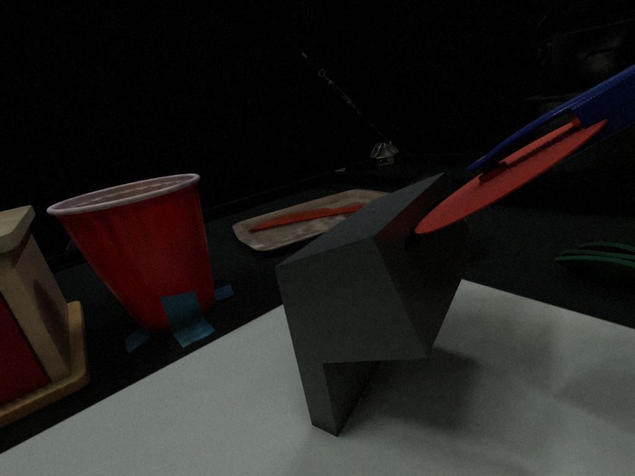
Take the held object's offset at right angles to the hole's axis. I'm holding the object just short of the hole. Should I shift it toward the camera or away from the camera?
I should shift it away from the camera.
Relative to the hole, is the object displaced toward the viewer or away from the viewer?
Toward the viewer
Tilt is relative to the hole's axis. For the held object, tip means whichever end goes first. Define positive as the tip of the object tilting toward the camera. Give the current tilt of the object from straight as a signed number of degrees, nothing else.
8
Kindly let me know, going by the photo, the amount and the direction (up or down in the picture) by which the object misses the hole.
Down, 1.7 mm
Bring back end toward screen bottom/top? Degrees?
Toward screen bottom, 14°
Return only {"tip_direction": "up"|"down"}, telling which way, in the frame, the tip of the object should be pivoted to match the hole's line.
{"tip_direction": "up"}
